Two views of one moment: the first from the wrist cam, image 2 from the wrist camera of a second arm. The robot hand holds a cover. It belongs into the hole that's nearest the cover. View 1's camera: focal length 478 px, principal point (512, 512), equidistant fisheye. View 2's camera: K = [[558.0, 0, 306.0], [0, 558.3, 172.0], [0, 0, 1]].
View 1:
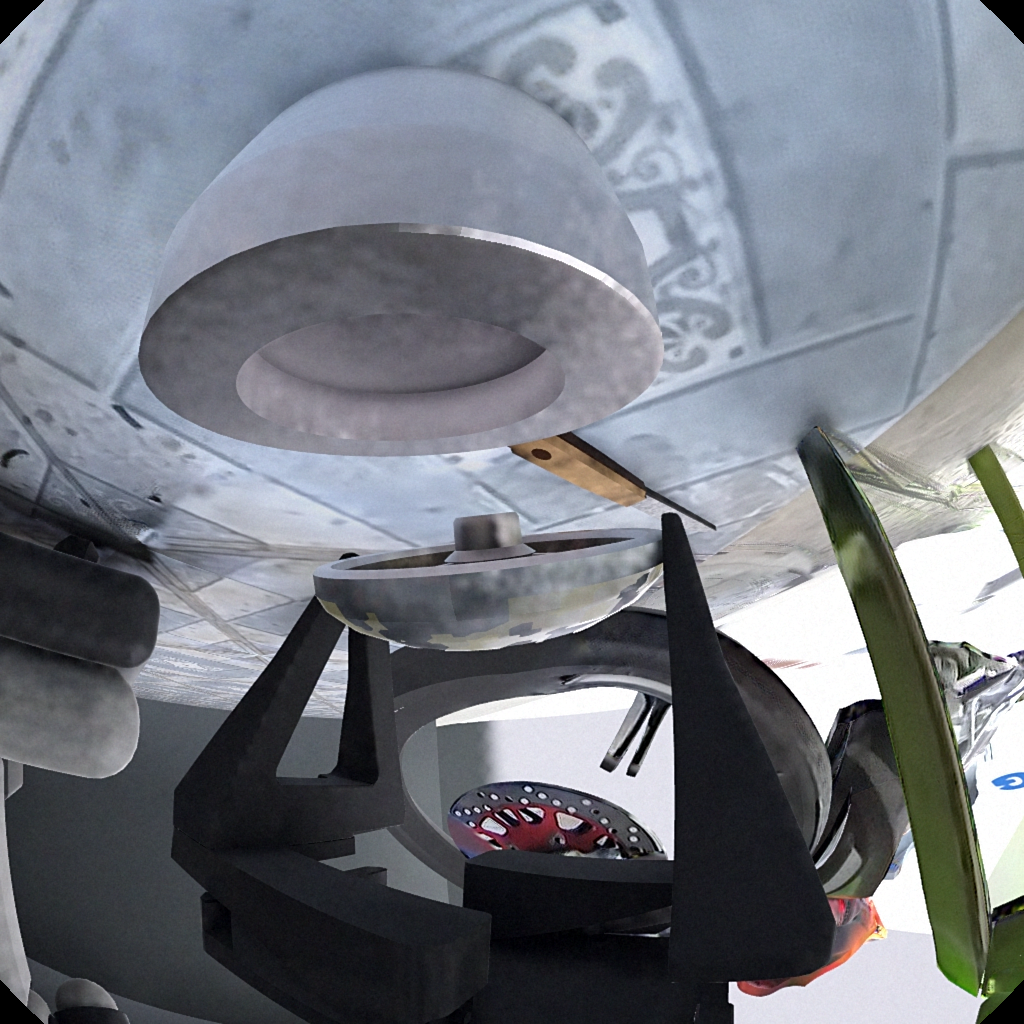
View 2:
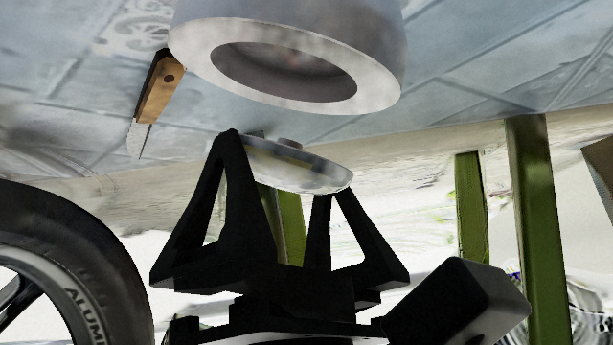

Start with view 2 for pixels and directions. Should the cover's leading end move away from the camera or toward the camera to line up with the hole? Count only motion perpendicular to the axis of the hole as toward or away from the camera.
toward
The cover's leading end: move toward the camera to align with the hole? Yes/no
yes
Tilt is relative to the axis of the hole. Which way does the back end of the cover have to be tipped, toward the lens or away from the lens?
Toward the lens
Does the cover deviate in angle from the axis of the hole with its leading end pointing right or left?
right
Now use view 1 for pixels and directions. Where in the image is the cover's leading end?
(485, 514)
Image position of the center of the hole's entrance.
(400, 396)
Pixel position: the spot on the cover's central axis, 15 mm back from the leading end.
(493, 582)
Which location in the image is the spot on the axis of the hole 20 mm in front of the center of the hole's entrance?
(401, 478)
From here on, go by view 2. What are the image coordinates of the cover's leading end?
(290, 141)
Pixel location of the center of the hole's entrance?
(283, 75)
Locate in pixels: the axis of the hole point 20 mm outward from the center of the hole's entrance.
(275, 111)
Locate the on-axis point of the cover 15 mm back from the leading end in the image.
(282, 167)
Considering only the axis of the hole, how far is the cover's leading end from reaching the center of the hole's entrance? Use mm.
30.0 mm
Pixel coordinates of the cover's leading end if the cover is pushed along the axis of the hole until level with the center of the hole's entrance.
(302, 89)
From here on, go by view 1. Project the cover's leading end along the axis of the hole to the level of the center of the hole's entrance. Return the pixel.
(479, 385)
